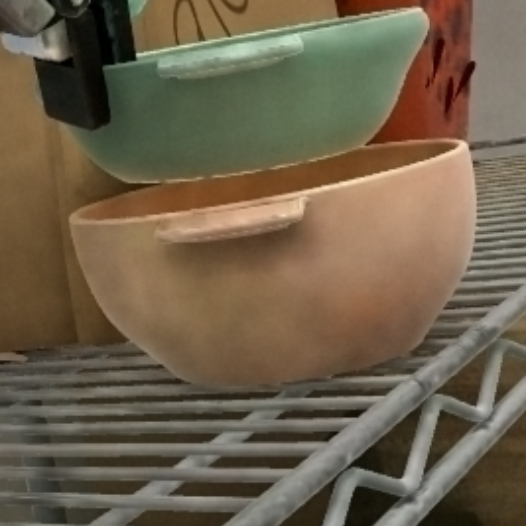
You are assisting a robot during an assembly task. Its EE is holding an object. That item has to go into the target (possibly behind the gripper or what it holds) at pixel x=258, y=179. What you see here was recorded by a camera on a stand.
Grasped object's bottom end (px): (241, 160)
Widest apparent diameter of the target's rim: 389 px
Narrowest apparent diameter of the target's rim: 35 px
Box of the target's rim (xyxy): [75, 141, 458, 219]
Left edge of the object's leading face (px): (116, 179)
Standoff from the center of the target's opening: 6.0 mm
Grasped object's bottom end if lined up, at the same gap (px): (254, 160)
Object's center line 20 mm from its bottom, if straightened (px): (228, 99)
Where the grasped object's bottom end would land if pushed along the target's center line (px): (245, 178)
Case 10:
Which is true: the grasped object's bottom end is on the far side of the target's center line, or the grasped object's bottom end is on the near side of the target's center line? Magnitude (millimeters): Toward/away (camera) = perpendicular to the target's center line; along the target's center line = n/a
Unclear from this view: probably between 4.0 mm to the far side and 31.0 mm to the far side. A closer look or another angle would help.
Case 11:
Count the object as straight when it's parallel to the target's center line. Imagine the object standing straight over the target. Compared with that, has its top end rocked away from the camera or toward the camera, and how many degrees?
Toward the camera, 2 degrees.
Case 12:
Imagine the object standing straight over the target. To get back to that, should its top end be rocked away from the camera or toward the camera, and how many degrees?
Away from the camera, 2 degrees.
